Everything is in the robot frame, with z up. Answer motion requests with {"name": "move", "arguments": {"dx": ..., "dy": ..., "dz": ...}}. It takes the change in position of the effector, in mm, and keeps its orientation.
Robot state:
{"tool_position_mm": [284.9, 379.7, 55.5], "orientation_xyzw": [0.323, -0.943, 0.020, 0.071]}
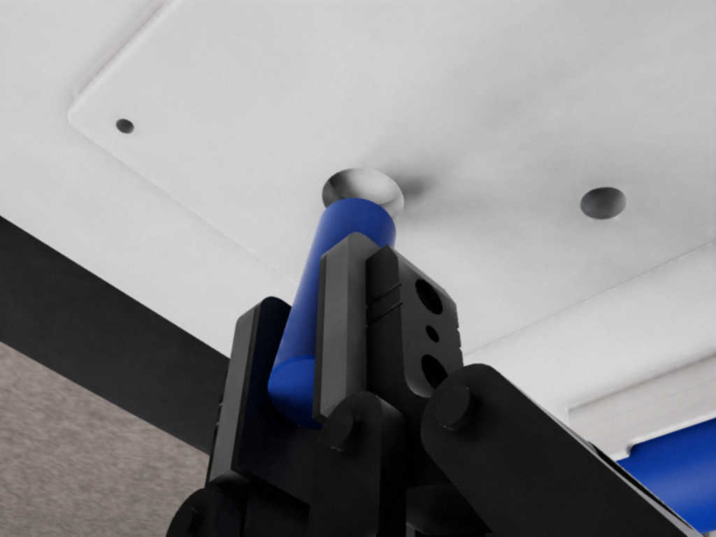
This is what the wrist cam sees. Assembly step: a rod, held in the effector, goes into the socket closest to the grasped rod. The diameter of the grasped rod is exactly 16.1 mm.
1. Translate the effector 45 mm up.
{"name": "move", "arguments": {"dx": 0.0, "dy": 0.0, "dz": 45.0}}
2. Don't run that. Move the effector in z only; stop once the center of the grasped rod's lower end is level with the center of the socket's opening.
{"name": "move", "arguments": {"dx": 0.0, "dy": 0.0, "dz": -9.8}}
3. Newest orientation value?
[0.323, -0.943, 0.020, 0.071]
